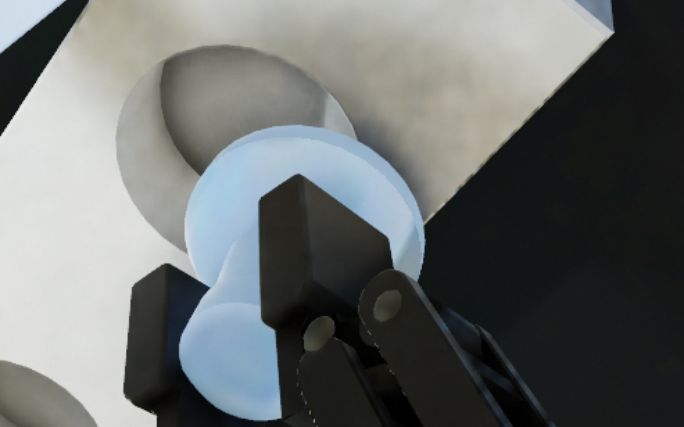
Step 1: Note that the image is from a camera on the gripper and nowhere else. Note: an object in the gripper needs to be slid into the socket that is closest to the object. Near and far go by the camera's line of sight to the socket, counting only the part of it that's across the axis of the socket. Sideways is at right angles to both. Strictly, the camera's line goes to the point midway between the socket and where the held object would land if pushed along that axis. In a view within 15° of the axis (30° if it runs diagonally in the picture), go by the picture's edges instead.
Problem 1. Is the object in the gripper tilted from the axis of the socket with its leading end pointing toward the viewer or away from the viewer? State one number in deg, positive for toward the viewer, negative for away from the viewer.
-1
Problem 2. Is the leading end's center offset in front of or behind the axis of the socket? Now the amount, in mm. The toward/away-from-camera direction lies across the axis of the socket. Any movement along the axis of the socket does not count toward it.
behind, 4.9 mm
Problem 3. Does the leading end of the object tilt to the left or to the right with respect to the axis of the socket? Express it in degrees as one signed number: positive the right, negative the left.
1
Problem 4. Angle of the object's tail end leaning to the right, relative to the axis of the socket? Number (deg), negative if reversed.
-1
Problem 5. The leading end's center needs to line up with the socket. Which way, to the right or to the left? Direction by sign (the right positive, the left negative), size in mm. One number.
-13.6
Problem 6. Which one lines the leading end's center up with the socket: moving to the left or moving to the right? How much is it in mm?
left, 13.6 mm
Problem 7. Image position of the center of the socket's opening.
(237, 164)
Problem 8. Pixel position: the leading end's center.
(306, 233)
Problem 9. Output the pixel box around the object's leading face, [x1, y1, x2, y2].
[193, 125, 424, 331]
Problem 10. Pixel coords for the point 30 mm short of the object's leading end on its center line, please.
(252, 353)
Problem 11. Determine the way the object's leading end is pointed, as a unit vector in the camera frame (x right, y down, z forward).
[0.20, -0.44, 0.87]
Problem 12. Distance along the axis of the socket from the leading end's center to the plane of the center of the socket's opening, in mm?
0.8 mm
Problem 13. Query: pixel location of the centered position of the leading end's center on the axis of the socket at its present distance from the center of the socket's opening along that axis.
(236, 167)
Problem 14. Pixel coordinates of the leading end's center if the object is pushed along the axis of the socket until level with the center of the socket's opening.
(307, 230)
